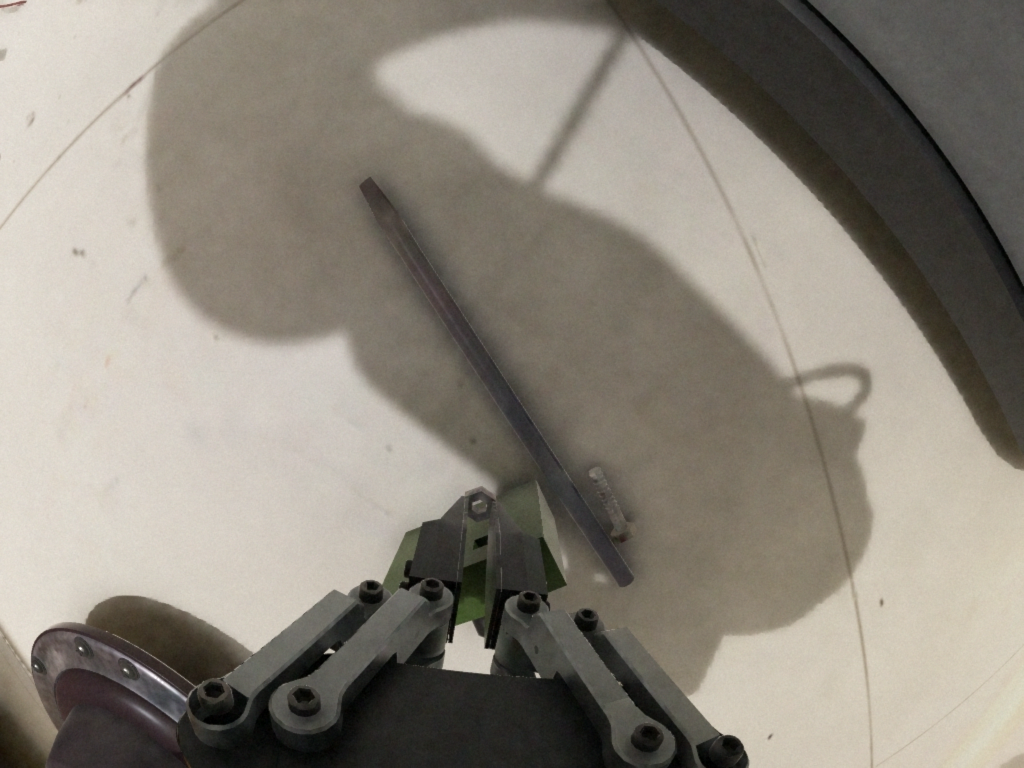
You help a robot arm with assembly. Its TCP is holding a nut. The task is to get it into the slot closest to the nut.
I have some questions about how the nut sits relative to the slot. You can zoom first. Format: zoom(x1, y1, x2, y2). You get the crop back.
zoom(440, 470, 540, 570)
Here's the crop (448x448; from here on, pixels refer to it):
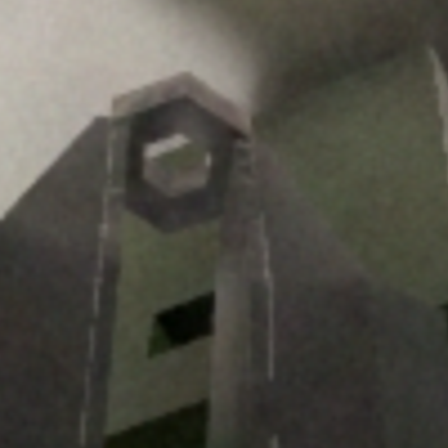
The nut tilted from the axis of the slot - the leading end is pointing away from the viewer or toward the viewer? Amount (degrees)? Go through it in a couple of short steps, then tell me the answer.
Leading end at (203, 209)
10 mm back along its center line: (152, 104)
If it were straight, that would be at (148, 100)
The difference has a component of 4.6 px toward the viewer
At about 3.85 px/mm, that's 4.6 / 3.85 = 1.2 mm
Its tail end leans asin(1.2 / 10) = 7° that way, so its leading end points away from the viewer
Final answer: 7 degrees away
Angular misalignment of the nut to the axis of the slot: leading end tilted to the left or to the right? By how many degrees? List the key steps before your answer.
Leading end at (203, 209)
10 mm back along its center line: (152, 104)
If it were straight, that would be at (148, 100)
The difference has a component of 2.1 px to the right
At about 13.1 px/mm, that's 2.1 / 13.1 = 0.2 mm
Its tail end leans asin(0.2 / 10) = 1° that way, so its leading end points to the left
Final answer: 1 degree left
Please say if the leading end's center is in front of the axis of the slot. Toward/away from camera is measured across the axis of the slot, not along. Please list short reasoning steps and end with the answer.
Leading end at (203, 209), slot at (245, 298)
Gap along the axis ≈ 7.3 mm
Pushed straight in, it lands at (243, 286)
Its miss has a component of 12.1 px away from the viewer
Scale that way ≈ 4.85 px/mm
Offset = 12.1 / 4.85 = 2.5 mm
Final answer: no
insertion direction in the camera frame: [0.41, 0.90, 0.14]
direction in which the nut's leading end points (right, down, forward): [0.37, 0.89, 0.25]
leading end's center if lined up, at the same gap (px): (205, 221)
